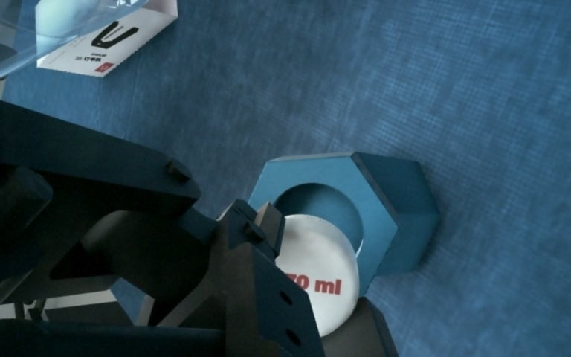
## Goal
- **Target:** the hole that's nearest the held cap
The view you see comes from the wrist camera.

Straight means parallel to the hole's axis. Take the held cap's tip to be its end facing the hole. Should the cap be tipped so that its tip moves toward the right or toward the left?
Its tip should move toward the right.
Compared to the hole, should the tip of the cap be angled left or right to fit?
Right.
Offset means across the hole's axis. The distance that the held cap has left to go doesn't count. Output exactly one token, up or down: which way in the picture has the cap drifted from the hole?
down
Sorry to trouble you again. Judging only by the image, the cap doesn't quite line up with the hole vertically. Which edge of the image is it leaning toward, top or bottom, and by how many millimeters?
Bottom, 4.5 mm
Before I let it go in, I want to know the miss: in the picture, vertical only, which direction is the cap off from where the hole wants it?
Down
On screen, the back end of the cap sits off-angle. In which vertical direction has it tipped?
Down
